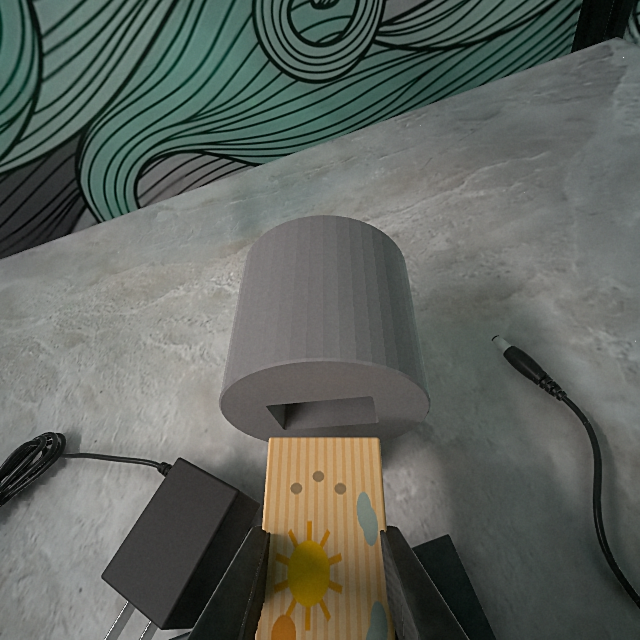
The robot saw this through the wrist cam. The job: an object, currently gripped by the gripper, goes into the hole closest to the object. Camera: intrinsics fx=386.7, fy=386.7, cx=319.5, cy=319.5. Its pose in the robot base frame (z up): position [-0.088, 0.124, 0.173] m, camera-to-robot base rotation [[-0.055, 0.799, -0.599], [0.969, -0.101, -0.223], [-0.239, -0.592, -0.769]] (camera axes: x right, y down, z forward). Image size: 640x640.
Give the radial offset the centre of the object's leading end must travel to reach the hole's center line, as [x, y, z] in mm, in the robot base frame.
[0.0, 0.0, -0.1]

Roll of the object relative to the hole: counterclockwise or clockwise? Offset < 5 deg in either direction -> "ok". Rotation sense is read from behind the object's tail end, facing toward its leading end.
Clockwise

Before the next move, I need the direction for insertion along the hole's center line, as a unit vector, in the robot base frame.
[-1.00, -0.05, 0.00]

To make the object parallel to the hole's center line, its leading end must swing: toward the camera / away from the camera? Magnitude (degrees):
5 deg away

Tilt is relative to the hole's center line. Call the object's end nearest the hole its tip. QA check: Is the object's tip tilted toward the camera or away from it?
The tip is tilted 5° toward the camera.

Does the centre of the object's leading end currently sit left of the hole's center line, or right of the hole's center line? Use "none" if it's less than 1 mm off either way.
none

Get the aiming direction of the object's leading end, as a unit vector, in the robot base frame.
[-1.00, -0.03, 0.08]
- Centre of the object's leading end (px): (324, 445)
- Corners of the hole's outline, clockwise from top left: (265, 405), (372, 395), (379, 422), (283, 430)
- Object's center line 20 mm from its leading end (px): (324, 528)
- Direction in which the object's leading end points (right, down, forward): [0.01, -0.84, 0.54]
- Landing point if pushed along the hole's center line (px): (324, 414)
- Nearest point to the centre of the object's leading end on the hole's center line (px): (324, 445)
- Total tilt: 5 deg
